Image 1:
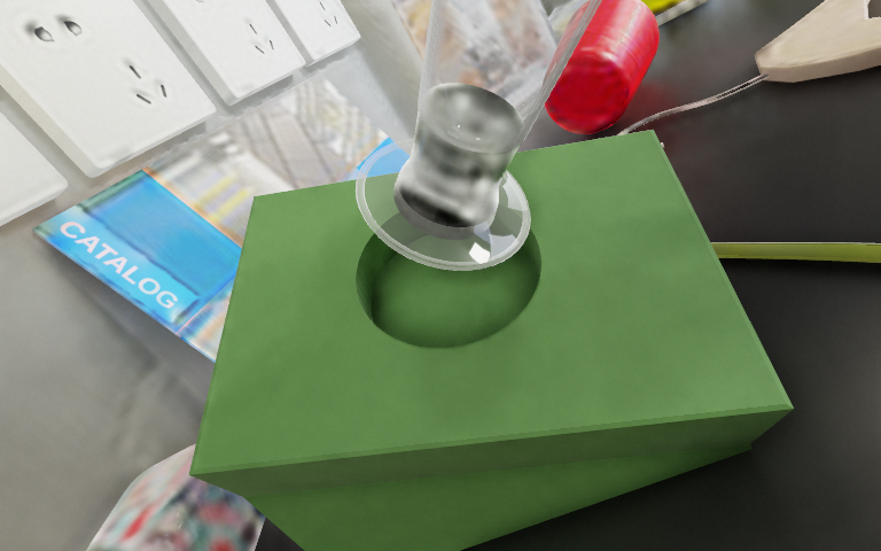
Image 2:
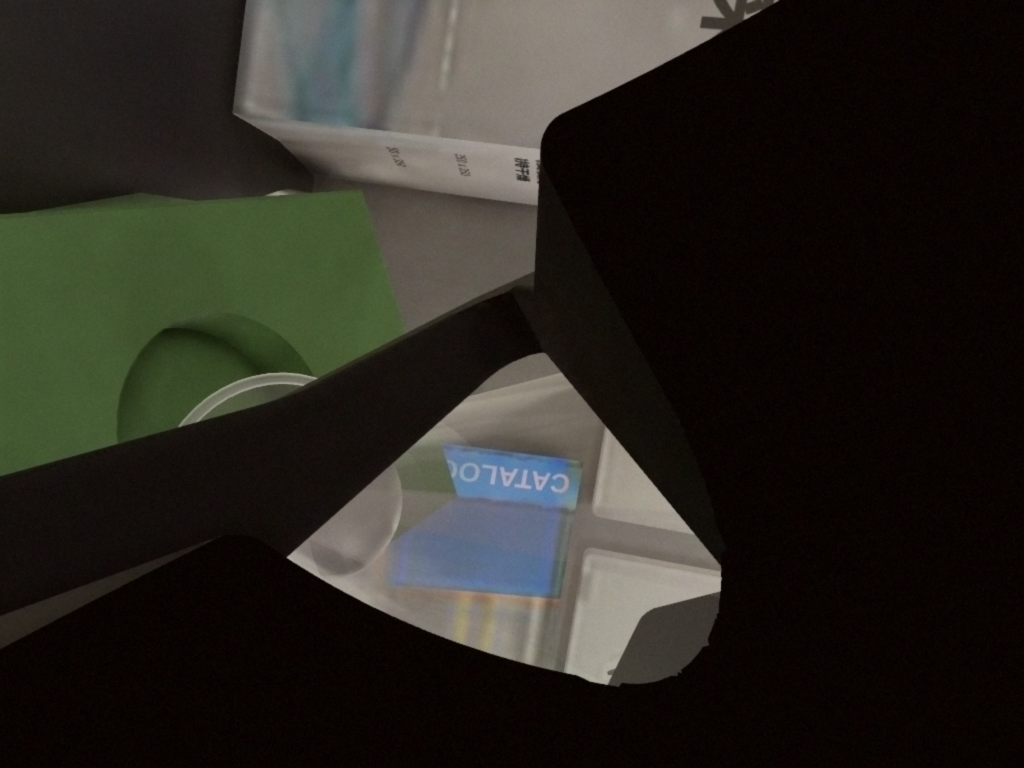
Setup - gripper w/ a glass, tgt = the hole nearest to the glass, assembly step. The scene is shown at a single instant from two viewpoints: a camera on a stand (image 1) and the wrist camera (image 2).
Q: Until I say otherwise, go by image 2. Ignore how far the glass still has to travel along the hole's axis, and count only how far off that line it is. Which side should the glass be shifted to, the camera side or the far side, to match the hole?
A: The camera side, 1 mm.
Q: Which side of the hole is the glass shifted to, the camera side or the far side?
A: The far side, 1 mm.
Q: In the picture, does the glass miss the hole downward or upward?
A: It misses downward in the picture.
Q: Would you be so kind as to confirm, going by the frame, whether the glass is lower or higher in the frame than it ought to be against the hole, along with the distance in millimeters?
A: Lower, 14 mm
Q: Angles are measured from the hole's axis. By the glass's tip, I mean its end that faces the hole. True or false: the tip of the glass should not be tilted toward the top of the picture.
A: True
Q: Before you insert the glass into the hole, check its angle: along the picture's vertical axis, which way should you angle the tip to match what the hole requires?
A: Down
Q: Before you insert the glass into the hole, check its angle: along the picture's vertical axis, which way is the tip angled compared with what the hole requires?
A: Up
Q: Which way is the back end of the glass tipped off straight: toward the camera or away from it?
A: The back end is tipped toward the camera.
